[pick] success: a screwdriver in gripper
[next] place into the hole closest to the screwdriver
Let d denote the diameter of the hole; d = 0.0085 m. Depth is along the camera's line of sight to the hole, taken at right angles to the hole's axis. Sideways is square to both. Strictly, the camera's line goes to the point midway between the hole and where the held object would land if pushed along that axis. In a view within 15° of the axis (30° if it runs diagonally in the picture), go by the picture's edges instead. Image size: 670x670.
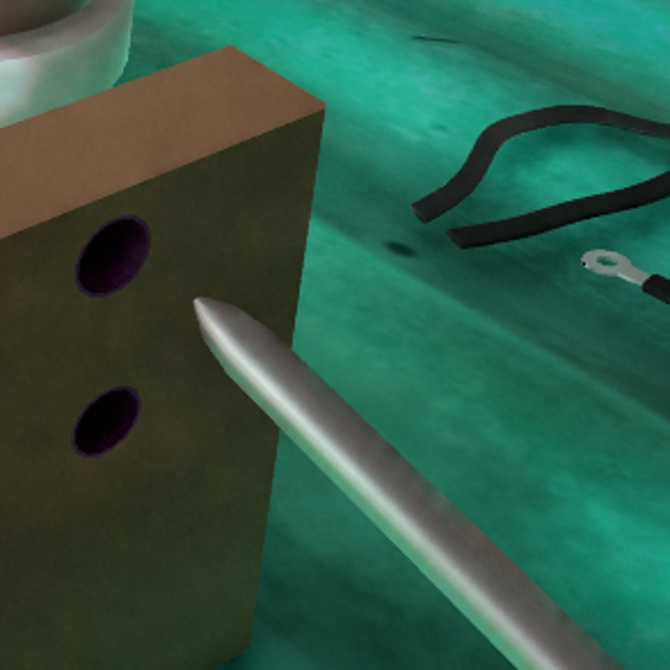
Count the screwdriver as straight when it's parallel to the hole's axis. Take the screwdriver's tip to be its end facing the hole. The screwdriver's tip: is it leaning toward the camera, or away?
toward
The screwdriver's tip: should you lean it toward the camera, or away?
away
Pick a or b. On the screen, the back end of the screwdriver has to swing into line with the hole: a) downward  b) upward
b
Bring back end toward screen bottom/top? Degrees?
Toward screen top, 5°
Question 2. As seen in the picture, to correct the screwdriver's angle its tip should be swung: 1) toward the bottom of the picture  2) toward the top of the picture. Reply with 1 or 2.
1
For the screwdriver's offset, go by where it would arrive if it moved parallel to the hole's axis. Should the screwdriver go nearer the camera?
Yes
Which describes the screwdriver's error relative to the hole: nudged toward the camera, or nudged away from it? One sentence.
It's nudged away from the camera.
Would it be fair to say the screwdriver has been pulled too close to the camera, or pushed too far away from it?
pushed
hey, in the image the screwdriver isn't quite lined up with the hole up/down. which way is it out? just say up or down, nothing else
up
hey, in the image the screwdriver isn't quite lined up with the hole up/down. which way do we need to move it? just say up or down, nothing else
down
